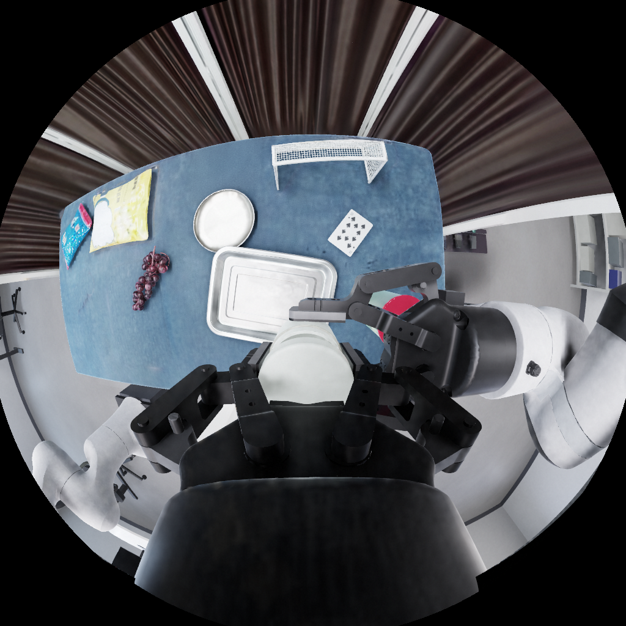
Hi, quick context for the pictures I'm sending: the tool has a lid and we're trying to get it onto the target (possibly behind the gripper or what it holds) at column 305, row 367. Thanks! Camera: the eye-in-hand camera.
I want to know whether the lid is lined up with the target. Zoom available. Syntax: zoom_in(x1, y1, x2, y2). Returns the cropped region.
zoom_in(260, 330, 390, 460)
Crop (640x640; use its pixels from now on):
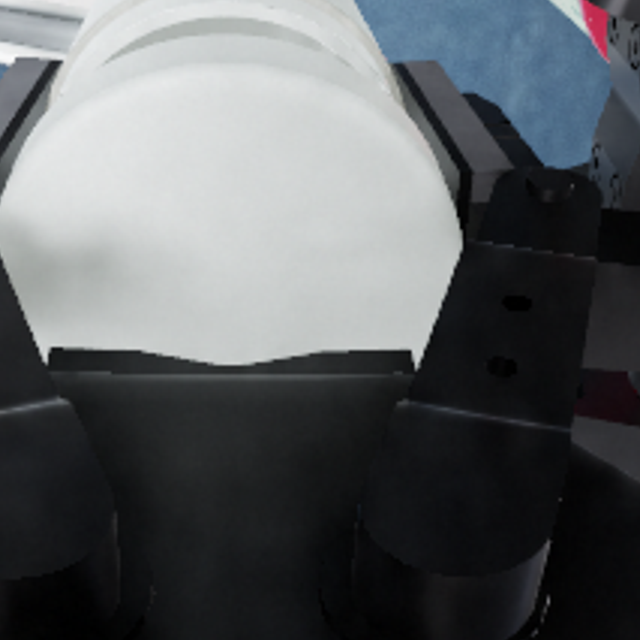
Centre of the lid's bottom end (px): x=226, y=244
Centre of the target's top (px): x=225, y=182
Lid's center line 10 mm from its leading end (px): x=226, y=289
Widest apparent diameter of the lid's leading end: 444 px
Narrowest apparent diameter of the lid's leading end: 383 px
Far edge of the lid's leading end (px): x=228, y=418
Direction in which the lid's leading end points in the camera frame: [-0.03, -0.22, 0.97]
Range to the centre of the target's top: 13.4 cm
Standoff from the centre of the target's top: 5 mm
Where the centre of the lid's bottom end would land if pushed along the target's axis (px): x=226, y=224
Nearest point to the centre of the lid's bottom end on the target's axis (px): x=225, y=201

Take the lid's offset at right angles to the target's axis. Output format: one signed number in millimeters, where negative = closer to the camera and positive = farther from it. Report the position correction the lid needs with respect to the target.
-6

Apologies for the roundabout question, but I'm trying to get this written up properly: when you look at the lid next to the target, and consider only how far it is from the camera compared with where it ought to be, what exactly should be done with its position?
Move it closer to the camera
